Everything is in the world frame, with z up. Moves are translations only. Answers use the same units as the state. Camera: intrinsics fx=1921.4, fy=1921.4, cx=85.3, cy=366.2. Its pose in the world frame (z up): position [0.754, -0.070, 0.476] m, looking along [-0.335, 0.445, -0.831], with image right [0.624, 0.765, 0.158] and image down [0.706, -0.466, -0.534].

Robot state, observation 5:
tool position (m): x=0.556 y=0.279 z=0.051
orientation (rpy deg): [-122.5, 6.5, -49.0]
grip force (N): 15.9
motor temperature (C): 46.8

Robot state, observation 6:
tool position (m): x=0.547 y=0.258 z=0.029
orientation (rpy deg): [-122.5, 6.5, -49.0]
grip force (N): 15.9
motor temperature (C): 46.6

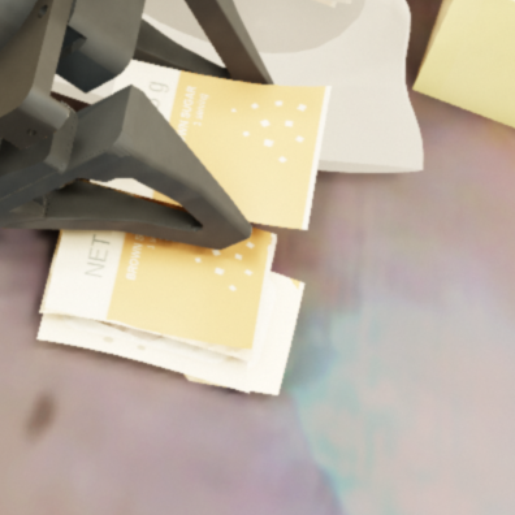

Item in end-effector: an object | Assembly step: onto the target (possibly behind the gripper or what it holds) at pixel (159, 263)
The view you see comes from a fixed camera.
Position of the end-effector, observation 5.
x=0.556 y=0.279 z=0.051
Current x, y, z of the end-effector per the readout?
x=0.547 y=0.258 z=0.029
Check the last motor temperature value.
46.6 C
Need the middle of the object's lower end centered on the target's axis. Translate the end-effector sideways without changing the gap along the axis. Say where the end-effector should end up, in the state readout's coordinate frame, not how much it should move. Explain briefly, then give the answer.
Now at x=0.547 y=0.258 z=0.029
Move by x=0.013 y=-0.026 z=0.000
x: 0.547 + 0.013 = 0.560
y: 0.258 - 0.026 = 0.232
z: 0.029 + 0.000 = 0.029
Final answer: x=0.560 y=0.232 z=0.029
